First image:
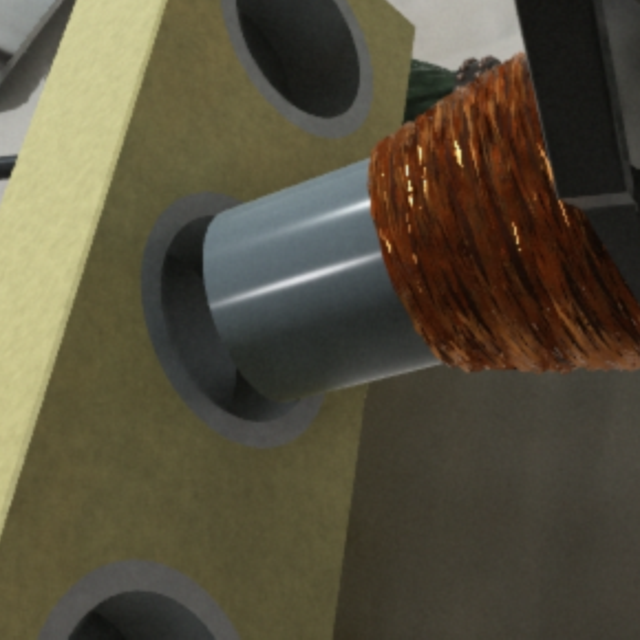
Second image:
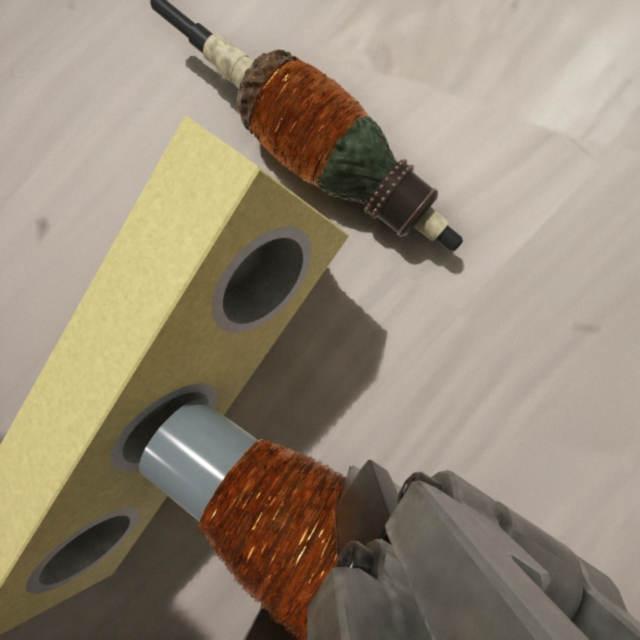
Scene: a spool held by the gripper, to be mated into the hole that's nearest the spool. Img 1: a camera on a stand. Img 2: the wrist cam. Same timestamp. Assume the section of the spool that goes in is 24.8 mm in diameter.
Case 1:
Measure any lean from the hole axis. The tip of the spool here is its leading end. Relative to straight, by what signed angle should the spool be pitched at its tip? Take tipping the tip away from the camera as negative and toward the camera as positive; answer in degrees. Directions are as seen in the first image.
-13°
